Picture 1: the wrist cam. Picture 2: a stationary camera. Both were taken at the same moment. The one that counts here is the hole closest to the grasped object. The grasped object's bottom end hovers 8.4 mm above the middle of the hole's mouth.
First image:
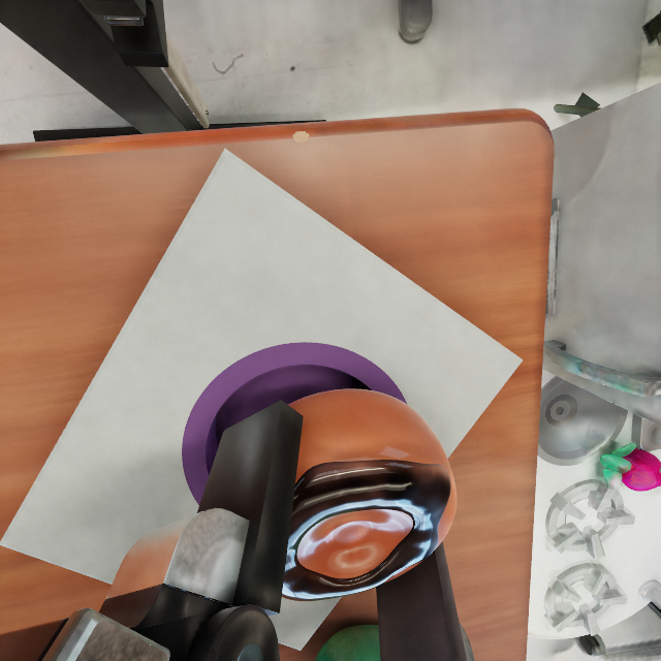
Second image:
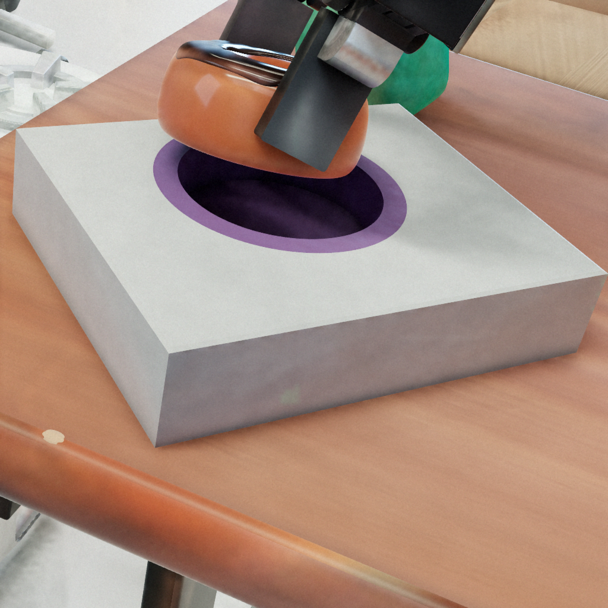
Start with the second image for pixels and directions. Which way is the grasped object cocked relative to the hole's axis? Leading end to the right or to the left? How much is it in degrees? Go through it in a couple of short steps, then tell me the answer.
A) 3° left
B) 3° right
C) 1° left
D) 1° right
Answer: Leading end at (255, 149)
20 mm back along its center line: (271, 82)
If it were straight, that would be at (266, 86)
The difference has a component of 4.0 px to the right
At about 3.52 px/mm, that's 4.0 / 3.52 = 1.1 mm
Its rear end leans asin(1.1 / 20) = 3° that way, so its leading end points to the left
Final answer: A
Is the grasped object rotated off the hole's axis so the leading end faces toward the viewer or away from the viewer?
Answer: toward
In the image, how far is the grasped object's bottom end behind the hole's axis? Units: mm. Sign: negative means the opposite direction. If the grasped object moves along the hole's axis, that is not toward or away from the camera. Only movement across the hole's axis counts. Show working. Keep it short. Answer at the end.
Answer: The second image: leading end at (255, 149), hole at (281, 183)
The first image: leading end at (335, 460), hole at (303, 453)
Let g be the gap along the axis, d the offset away from the second image's camera, and s the offset to the right in the second image
s ≈ -9.5 mm
In the second image it looks 8.1 mm out along the axis: 0.89 g + 0.46 d + 0.01 s = 8.1
In the first image it looks 3.1 mm out along the axis: 0.55 g + 0.78 d + 0.29 s = 3.1
Solving: g = 8.4 mm, d = 1.6 mm
Final answer: 1.6
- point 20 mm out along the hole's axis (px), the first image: (306, 496)
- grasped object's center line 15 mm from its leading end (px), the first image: (345, 505)
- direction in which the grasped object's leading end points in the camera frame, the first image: [-0.17, -0.49, 0.86]
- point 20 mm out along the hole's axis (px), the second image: (293, 122)
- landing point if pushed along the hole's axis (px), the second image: (250, 174)
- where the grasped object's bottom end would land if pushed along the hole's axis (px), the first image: (331, 445)
